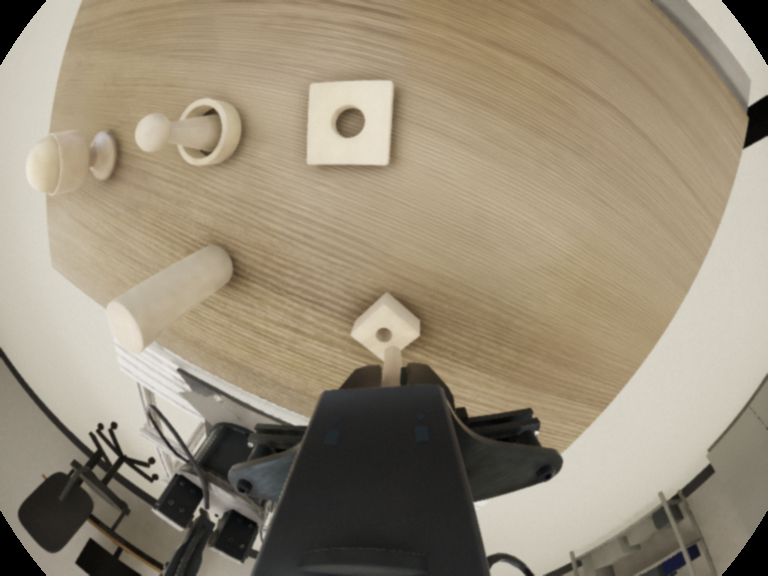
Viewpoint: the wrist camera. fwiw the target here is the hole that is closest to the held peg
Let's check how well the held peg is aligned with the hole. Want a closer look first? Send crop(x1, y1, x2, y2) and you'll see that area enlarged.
crop(350, 280, 460, 390)
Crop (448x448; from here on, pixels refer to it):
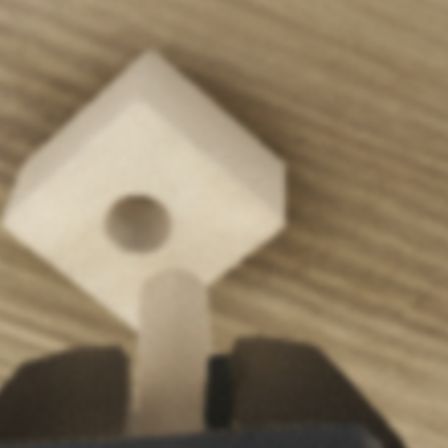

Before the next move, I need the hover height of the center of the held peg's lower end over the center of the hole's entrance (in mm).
19.2 mm

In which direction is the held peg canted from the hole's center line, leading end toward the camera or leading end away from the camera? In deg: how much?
Away, 1°

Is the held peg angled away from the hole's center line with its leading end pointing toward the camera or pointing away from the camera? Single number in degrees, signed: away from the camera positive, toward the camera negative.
+1

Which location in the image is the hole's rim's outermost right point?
(171,231)

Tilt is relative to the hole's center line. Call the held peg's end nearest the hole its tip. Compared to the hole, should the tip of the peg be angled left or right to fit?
Right.

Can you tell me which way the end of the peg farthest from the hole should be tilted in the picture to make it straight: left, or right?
Left

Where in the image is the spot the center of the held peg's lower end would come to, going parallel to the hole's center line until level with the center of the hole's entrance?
(183,215)

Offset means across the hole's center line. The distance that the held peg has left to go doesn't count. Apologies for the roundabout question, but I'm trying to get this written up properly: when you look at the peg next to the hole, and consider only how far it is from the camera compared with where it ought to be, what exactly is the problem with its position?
It's too close to the camera

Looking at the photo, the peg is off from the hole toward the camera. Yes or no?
Yes

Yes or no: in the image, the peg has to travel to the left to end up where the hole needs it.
Yes

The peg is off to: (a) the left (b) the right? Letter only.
b

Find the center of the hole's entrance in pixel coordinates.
(138,225)

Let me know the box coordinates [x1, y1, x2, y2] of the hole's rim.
[104, 197, 171, 253]

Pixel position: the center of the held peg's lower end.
(173,293)

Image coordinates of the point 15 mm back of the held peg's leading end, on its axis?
(174,365)

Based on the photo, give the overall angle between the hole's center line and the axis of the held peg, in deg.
5°
